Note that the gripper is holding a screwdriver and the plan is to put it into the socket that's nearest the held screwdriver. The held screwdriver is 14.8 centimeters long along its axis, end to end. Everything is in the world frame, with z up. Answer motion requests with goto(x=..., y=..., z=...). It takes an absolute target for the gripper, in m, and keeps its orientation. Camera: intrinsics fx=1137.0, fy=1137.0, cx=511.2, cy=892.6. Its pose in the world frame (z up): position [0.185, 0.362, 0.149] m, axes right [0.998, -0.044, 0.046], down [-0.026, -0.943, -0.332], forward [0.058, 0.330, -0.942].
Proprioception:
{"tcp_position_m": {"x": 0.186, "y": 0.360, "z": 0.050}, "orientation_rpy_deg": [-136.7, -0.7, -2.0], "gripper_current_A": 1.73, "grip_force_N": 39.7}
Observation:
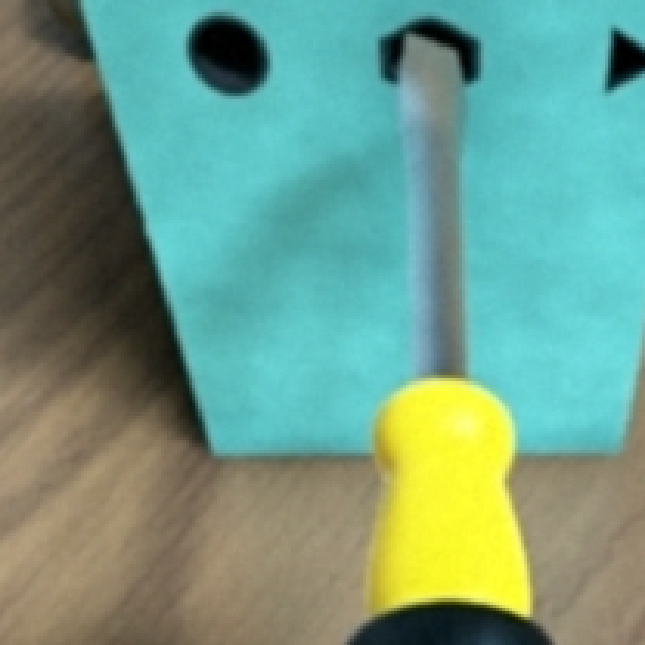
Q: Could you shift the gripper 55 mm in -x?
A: goto(x=0.131, y=0.360, z=0.050)
